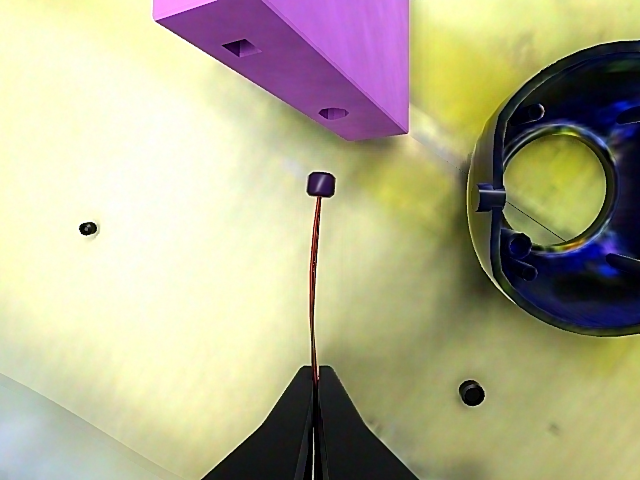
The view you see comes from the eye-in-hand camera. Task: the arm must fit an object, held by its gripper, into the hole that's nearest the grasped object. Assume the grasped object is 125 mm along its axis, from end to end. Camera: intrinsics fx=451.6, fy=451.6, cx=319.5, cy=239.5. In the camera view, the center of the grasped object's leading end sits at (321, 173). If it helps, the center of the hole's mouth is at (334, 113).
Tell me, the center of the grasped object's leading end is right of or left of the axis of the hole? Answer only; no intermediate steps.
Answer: Left
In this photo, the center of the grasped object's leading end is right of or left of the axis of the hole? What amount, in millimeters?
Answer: 3 mm left
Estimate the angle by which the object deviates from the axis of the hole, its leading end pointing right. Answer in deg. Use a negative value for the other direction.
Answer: 3.2
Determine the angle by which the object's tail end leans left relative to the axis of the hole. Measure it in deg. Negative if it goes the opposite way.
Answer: 3.2
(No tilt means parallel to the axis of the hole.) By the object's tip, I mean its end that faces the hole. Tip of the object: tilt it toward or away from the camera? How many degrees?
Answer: Away, 3.5°
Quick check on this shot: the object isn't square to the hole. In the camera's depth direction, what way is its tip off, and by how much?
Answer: Toward the camera, 3.5°
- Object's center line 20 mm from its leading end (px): (315, 262)
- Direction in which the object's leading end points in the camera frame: [0.07, -1.00, 0.00]
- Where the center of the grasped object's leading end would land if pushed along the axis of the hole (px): (322, 112)
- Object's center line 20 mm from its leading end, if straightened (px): (320, 262)
